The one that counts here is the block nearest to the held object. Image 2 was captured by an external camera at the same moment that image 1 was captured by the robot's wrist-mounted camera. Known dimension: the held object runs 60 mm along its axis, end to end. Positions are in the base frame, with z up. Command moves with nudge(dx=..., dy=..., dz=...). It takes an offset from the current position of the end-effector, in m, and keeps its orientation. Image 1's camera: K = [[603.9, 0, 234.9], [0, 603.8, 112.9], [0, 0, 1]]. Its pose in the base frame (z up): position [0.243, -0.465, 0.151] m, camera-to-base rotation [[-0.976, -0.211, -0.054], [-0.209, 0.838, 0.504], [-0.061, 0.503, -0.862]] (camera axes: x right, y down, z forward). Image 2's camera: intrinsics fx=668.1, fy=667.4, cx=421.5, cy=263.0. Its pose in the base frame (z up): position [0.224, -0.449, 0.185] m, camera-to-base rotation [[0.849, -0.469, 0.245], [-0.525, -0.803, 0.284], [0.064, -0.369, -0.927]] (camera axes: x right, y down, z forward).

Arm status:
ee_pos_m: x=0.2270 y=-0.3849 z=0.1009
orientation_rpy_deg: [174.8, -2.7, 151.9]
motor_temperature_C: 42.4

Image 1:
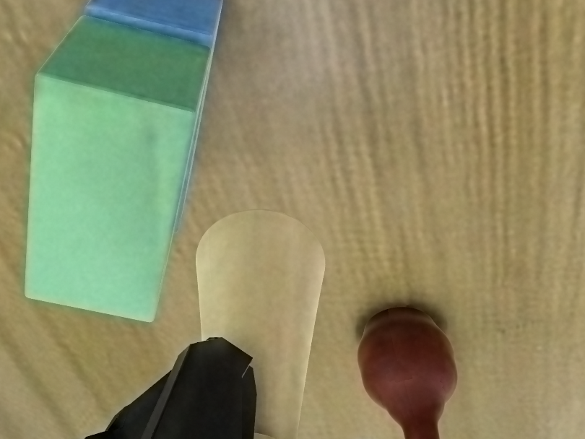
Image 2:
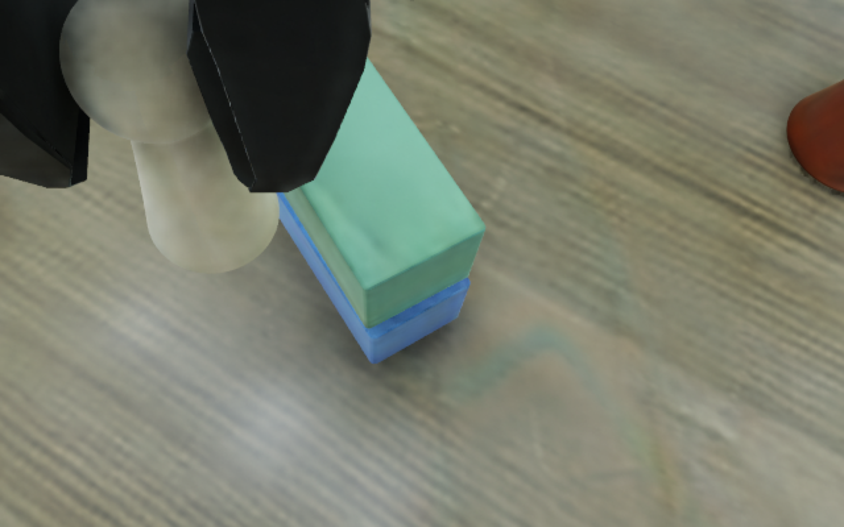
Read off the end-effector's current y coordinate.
-0.3849 m

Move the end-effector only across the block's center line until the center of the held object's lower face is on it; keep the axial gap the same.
nudge(dx=0.0327, dy=0.0002, dz=0.0000)

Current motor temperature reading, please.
42.4 C
